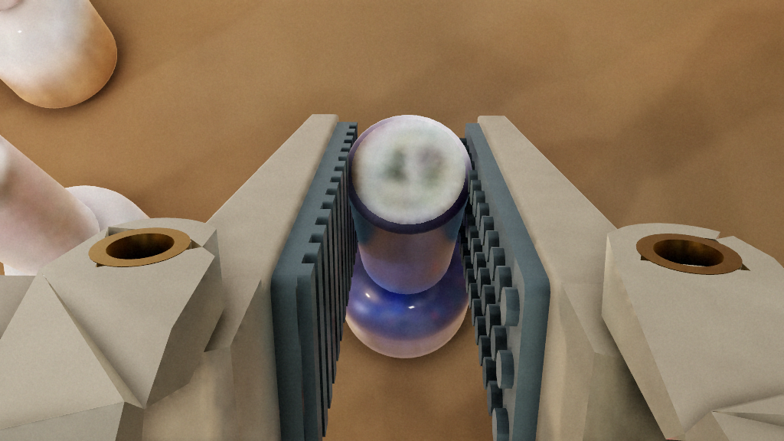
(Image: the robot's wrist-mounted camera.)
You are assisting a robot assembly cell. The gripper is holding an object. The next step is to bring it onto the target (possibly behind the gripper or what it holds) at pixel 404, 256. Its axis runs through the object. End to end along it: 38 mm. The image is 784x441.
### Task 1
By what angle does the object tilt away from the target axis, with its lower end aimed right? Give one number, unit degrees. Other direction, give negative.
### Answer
-0.3
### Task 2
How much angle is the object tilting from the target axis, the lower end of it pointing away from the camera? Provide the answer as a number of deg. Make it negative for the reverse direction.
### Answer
1.3
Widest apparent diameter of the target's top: 95 px
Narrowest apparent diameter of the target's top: 90 px
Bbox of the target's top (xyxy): [357, 212, 451, 303]
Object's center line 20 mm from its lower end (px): (407, 214)
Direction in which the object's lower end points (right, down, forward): [0.01, 0.32, 0.95]
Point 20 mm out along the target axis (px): (404, 221)
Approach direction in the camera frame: [0.02, 0.34, 0.94]
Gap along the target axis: 5.4 mm
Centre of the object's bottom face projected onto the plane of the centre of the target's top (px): (406, 259)
